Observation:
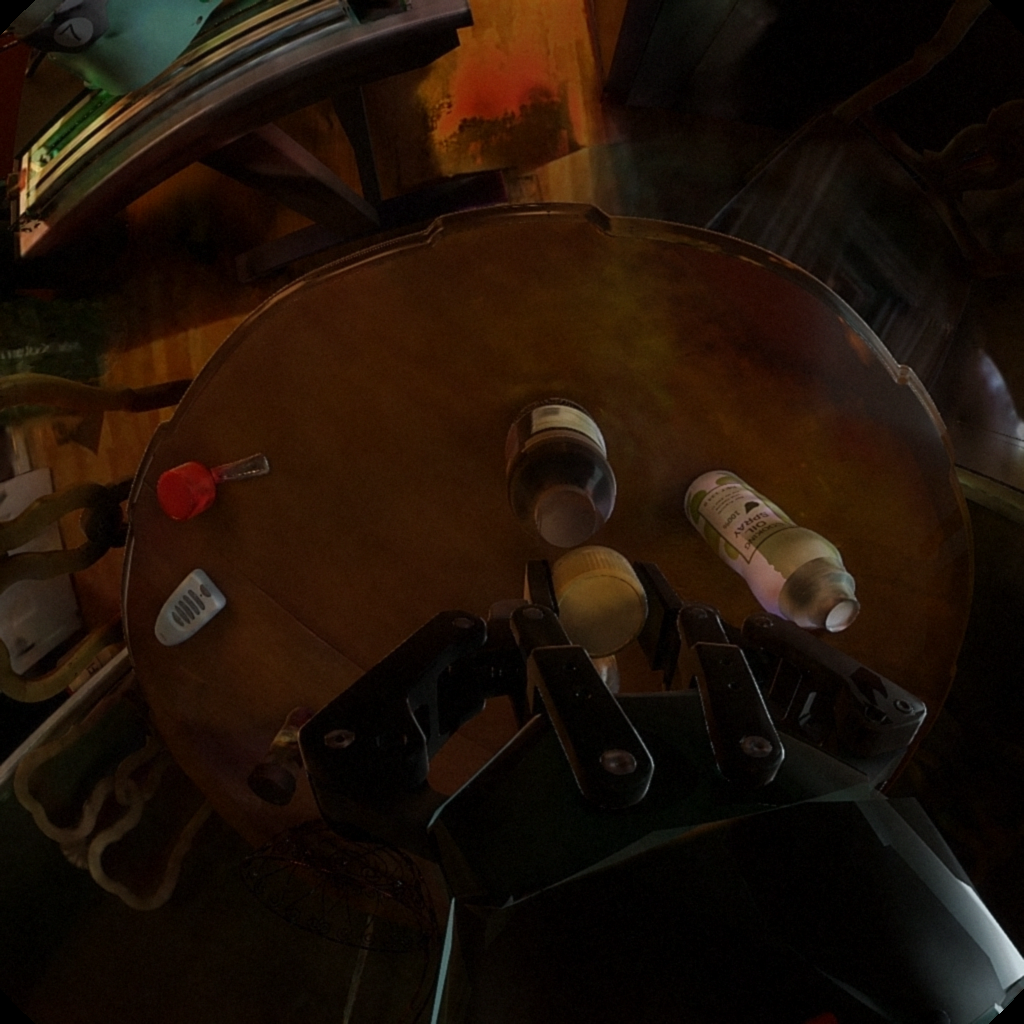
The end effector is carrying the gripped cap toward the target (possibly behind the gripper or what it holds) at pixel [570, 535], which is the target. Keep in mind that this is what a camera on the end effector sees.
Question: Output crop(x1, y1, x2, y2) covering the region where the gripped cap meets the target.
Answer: crop(480, 440, 700, 660)
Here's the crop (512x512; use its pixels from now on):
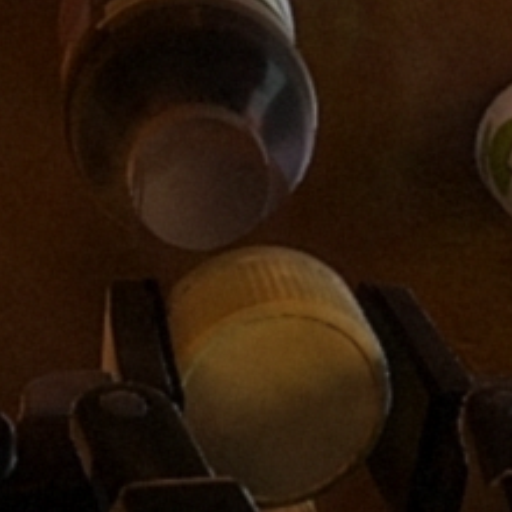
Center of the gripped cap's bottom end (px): [256, 351]
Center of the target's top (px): [211, 223]
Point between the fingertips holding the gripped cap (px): [249, 337]
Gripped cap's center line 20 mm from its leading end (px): [278, 413]
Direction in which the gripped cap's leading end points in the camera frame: [0.00, -0.27, 0.96]
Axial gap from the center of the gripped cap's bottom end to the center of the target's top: 24 mm
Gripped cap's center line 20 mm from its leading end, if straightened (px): [270, 420]
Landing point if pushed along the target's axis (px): [241, 285]

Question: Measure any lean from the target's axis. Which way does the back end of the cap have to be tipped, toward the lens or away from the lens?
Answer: Away from the lens

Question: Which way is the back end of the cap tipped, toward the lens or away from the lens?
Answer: Toward the lens

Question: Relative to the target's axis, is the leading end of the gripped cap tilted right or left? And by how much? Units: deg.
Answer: Left, 3.3°

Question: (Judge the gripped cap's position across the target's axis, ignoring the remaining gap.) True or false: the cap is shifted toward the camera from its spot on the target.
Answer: False

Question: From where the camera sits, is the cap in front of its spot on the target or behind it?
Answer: behind
